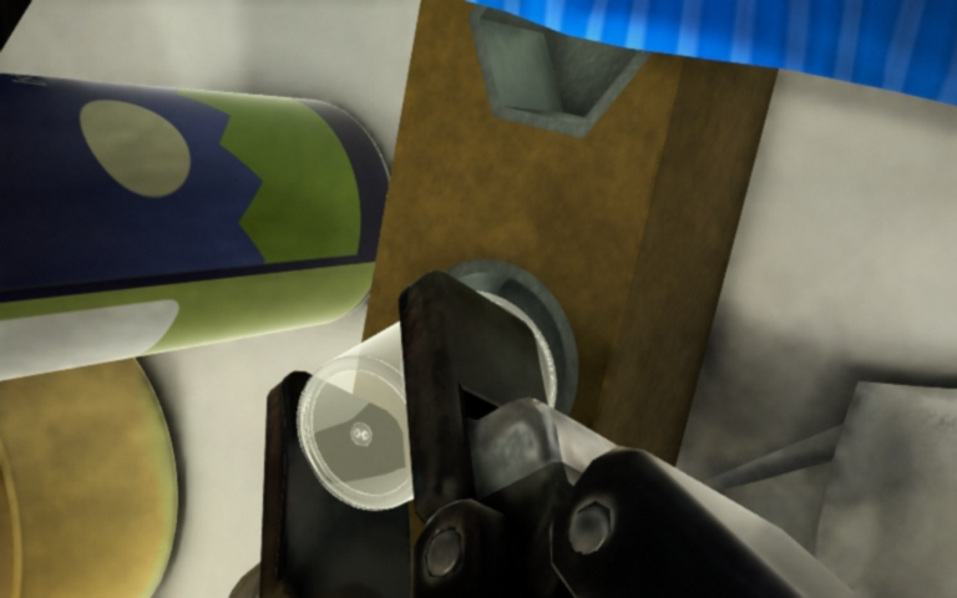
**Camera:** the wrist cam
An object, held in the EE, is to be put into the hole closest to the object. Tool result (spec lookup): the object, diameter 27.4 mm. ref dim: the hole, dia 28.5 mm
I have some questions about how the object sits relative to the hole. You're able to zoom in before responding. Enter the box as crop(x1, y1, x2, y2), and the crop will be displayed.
crop(270, 150, 650, 530)
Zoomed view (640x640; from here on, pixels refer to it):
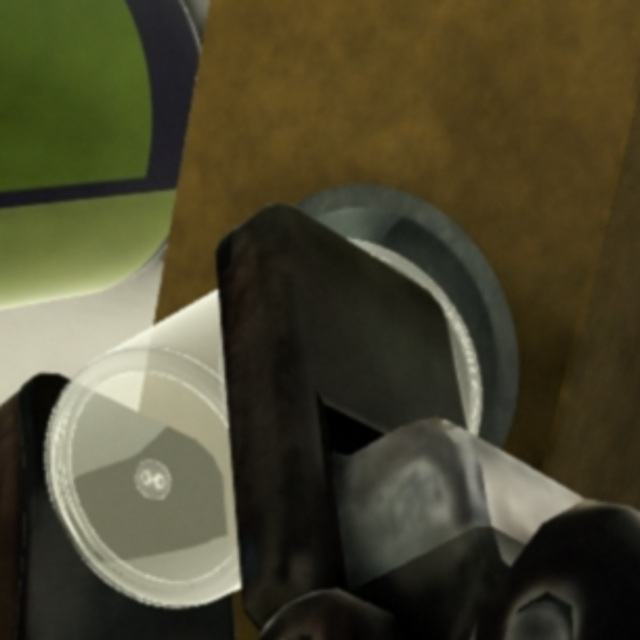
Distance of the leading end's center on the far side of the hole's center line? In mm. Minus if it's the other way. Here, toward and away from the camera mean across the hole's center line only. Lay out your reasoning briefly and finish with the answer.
Leading end at [347, 381], hole at [367, 355]
Gap along the axis ≈ 4.7 mm
Pushed straight in, it lands at [375, 374]
Its miss has a component of 3.1 px nearer to the camera
Scale that way ≈ 8.57 px/mm
Offset = 3.1 / 8.57 = 0.4 mm
=> -0.4
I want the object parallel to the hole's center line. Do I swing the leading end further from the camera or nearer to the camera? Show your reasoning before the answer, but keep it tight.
If it were straight, the object would be seen about 36° from end-on
It's seen about 31° from end-on
Its rear end leans 36 - 31 = 5° nearer to the camera, so its leading end points further from the camera
=> nearer
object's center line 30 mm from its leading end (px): [172, 469]
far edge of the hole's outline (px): [255, 386]
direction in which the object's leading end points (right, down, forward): [0.46, -0.16, 0.87]
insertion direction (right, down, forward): [0.56, -0.10, 0.82]
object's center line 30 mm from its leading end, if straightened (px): [136, 441]
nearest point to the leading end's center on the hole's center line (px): [339, 362]
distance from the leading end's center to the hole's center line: 2.0 mm
